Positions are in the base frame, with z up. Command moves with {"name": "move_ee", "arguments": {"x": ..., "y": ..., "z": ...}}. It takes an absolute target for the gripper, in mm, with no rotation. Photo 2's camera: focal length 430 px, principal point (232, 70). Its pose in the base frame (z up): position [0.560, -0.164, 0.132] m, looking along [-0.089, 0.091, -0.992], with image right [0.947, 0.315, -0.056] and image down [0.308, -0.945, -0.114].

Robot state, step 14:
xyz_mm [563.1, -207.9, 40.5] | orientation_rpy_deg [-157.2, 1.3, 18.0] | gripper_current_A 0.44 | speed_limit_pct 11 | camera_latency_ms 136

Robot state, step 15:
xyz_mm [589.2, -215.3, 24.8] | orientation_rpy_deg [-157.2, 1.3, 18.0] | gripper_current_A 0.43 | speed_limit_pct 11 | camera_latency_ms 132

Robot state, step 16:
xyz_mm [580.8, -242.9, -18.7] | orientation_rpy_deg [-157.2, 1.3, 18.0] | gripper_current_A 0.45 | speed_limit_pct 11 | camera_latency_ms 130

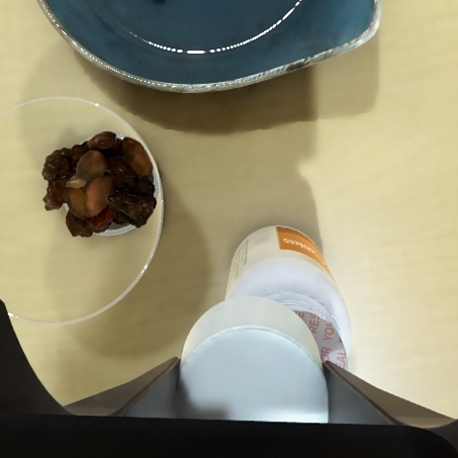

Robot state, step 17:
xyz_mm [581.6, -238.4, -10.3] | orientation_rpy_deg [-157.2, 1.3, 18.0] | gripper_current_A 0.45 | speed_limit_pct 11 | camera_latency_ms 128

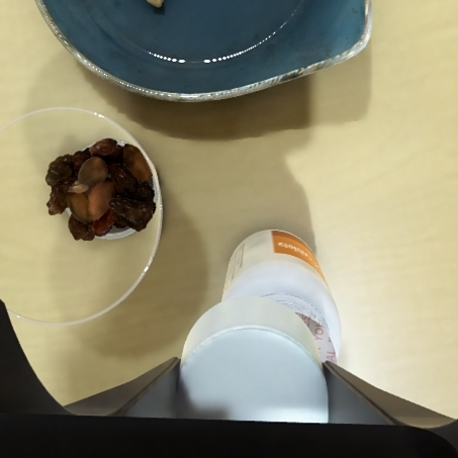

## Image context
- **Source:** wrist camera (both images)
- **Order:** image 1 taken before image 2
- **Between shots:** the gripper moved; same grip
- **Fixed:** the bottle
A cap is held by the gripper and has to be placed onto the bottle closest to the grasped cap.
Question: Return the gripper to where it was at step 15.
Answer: {"name": "move_ee", "arguments": {"x": 589.2, "y": -215.3, "z": 24.8}}
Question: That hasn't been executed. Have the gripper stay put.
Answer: {"name": "move_ee", "arguments": {"x": 581.6, "y": -238.4, "z": -10.3}}
